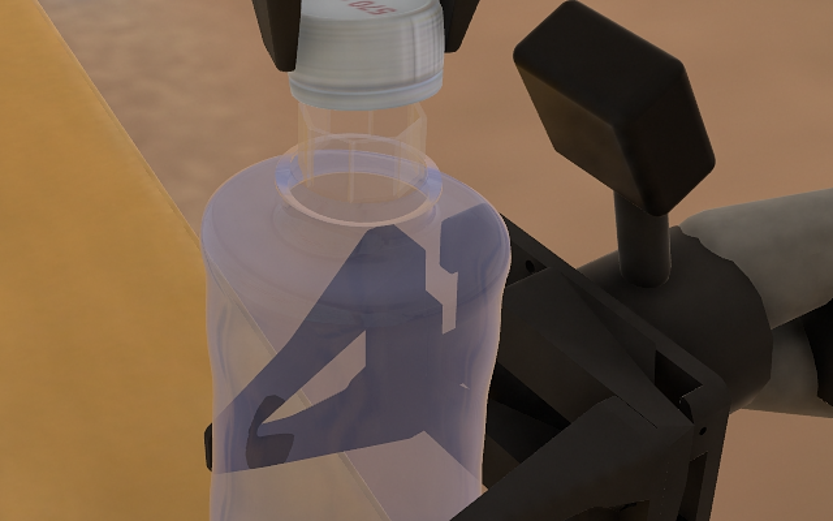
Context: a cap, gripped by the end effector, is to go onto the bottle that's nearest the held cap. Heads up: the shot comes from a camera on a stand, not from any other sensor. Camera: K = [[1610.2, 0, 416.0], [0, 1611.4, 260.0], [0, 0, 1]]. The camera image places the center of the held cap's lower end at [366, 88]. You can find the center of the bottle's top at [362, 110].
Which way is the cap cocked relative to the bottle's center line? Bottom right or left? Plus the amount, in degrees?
right, 5°

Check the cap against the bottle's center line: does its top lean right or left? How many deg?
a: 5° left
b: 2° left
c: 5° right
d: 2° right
a

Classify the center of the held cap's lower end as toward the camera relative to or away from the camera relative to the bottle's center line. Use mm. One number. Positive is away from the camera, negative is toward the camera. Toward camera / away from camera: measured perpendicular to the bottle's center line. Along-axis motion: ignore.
-2

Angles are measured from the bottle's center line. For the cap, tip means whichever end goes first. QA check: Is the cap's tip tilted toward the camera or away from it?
The tip is tilted 13° toward the camera.

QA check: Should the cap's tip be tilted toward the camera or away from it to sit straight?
The tip should be tilted 13° away from the camera.

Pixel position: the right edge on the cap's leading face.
[442, 85]

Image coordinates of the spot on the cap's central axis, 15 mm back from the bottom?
[362, 19]

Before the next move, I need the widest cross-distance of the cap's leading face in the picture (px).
152 px

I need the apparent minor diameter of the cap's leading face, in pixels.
43 px

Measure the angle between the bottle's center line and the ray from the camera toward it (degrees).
60°

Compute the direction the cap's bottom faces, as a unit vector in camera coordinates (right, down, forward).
[0.04, 0.92, 0.38]

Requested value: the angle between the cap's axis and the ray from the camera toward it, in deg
74°

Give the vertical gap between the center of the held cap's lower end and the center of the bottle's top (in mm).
6 mm

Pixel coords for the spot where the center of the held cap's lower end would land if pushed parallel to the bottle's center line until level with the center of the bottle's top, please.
[365, 114]
